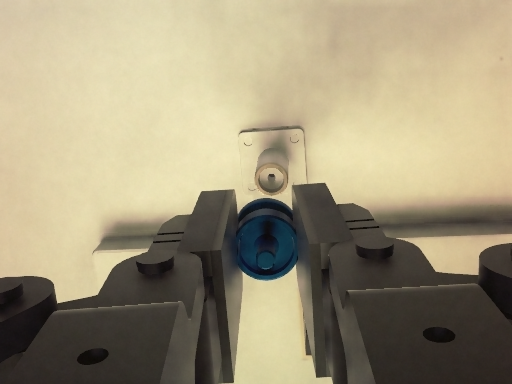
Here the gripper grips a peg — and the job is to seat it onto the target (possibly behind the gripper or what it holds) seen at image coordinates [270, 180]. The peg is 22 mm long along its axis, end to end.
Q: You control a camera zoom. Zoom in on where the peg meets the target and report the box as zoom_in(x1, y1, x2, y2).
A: zoom_in(190, 130, 390, 330)
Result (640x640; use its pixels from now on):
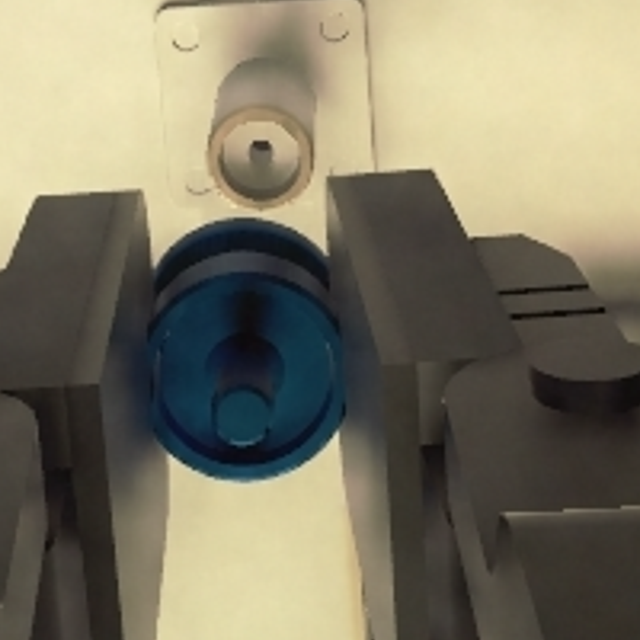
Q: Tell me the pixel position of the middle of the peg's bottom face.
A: (245, 312)
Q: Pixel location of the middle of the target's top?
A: (259, 161)
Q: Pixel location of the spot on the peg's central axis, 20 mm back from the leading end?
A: (246, 404)
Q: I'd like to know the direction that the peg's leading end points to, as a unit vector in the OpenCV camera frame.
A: [0.02, -0.21, 0.98]
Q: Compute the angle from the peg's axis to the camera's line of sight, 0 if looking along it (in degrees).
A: 16°
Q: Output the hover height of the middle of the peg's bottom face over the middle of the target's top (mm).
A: 13.0 mm
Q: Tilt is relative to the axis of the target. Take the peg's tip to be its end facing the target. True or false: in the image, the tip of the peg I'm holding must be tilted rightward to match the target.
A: True
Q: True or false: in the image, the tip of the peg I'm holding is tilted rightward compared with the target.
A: False
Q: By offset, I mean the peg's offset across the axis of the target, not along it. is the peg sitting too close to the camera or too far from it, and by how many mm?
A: too far from the camera, 6.9 mm
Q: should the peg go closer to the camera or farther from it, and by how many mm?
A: closer to the camera, 6.9 mm
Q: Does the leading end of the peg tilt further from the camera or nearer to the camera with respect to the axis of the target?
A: further
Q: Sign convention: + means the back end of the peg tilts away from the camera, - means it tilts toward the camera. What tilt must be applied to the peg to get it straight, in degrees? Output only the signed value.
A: +7
